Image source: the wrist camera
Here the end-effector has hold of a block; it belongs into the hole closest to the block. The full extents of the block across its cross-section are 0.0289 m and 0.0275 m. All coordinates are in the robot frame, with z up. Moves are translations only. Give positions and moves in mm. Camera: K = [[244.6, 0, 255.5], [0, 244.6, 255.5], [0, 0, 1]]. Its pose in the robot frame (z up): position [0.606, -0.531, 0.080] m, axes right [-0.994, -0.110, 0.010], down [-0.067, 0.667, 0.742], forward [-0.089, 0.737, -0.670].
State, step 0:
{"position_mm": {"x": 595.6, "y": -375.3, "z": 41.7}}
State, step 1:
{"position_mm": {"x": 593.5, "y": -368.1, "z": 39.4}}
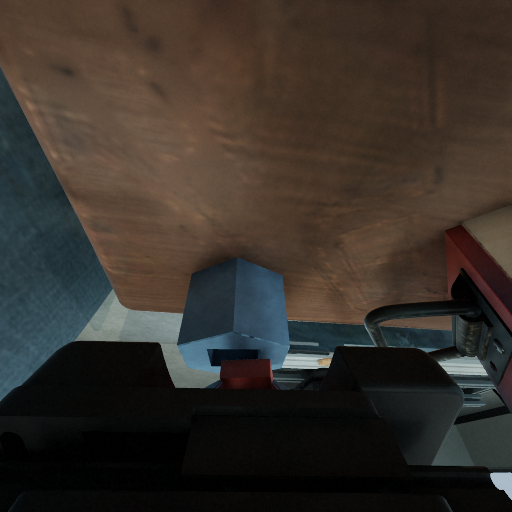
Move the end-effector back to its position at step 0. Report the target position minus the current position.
{"x": 2.1, "y": -7.2, "z": 2.3}
